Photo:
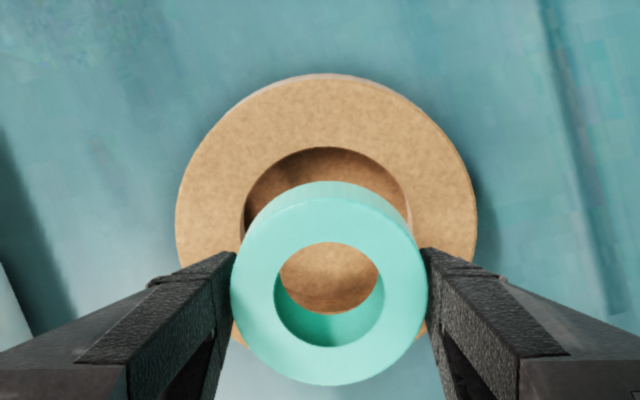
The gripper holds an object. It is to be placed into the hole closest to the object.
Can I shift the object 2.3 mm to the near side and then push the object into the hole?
Yes. It's already straight, so go ahead.
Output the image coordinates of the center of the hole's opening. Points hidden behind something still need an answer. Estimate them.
[326, 231]
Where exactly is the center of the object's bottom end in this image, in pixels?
[329, 267]
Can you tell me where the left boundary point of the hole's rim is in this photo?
[239, 235]
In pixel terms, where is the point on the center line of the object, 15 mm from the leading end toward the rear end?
[328, 289]
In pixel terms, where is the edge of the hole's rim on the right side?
[412, 227]
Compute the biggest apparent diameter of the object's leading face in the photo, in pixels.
179 px
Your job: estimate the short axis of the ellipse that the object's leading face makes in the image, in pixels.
170 px
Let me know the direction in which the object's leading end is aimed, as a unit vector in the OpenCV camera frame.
[0.01, -0.22, 0.97]
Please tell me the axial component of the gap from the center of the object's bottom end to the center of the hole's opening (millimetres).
22.5 mm
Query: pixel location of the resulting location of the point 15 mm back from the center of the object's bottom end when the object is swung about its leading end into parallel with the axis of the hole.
[330, 290]
